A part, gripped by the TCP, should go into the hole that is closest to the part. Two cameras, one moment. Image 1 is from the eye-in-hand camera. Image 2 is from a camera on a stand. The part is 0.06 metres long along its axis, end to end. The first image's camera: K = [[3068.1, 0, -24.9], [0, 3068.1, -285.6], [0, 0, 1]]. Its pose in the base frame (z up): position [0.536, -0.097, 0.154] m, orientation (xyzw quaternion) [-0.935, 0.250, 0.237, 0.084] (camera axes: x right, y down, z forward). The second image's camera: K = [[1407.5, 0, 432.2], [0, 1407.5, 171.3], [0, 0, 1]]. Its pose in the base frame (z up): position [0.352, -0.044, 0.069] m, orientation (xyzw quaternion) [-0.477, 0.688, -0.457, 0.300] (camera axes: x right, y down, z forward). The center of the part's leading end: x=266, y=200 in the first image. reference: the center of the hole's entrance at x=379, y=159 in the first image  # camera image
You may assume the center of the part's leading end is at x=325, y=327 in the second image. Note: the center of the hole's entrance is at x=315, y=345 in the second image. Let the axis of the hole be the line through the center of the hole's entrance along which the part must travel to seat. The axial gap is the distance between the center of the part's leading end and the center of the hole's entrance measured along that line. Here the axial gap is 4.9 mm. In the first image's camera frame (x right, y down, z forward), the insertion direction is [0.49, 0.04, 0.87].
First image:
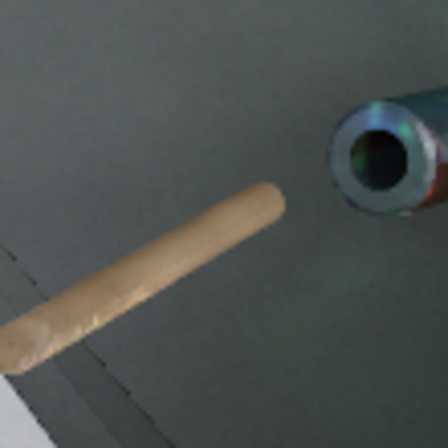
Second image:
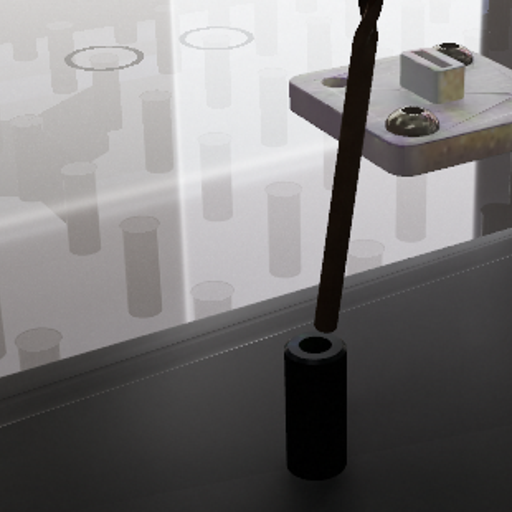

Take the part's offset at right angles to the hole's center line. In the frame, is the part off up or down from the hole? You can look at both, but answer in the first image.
down
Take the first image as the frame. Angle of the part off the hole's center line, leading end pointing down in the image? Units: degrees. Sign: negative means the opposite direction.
-7
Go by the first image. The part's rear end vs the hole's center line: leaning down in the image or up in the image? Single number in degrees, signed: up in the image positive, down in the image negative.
-7
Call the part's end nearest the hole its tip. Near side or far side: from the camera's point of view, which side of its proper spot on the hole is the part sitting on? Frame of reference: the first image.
Far side
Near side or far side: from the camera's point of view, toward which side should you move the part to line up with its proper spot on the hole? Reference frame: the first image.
Near side
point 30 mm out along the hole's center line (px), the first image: x=141, y=216
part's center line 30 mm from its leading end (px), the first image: x=14, y=349
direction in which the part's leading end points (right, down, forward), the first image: [0.47, -0.09, 0.88]
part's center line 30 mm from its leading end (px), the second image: x=365, y=41
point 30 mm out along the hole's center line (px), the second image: x=312, y=69
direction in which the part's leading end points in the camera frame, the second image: [-0.15, 0.90, 0.40]
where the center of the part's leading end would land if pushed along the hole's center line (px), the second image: x=325, y=370
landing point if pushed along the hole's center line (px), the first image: x=301, y=192
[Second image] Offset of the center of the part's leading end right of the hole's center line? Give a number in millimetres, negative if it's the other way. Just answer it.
1
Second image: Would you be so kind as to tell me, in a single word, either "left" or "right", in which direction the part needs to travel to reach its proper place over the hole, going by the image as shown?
left
